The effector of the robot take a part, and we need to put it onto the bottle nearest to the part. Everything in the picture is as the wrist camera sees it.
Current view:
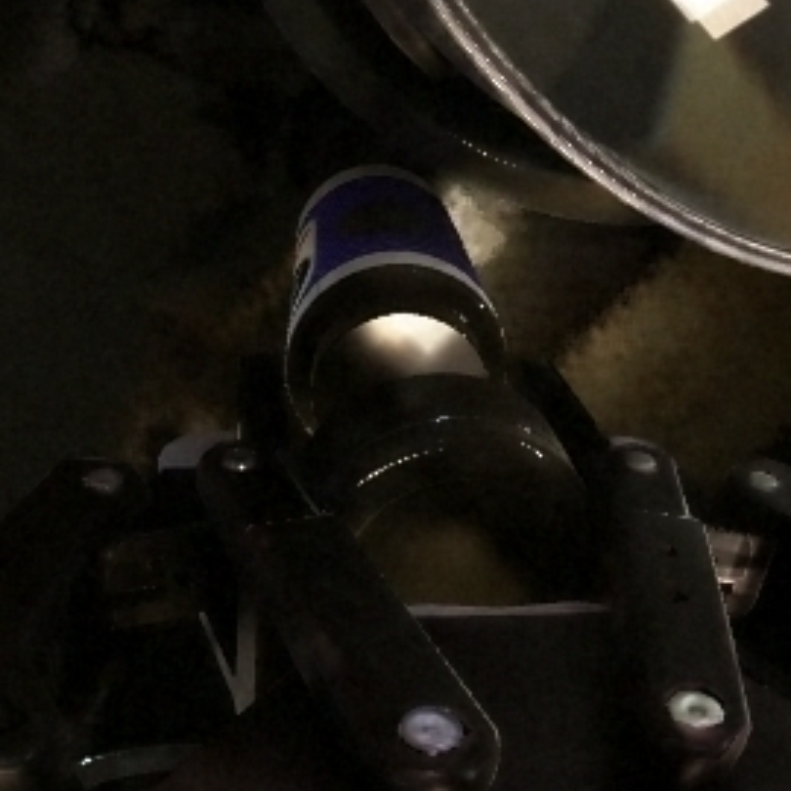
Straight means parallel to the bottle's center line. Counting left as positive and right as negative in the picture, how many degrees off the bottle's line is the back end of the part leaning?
-5°
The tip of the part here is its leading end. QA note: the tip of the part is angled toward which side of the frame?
Left
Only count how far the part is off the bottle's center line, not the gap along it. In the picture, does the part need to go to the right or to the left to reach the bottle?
It needs to go to the left.
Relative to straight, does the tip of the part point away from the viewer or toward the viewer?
toward
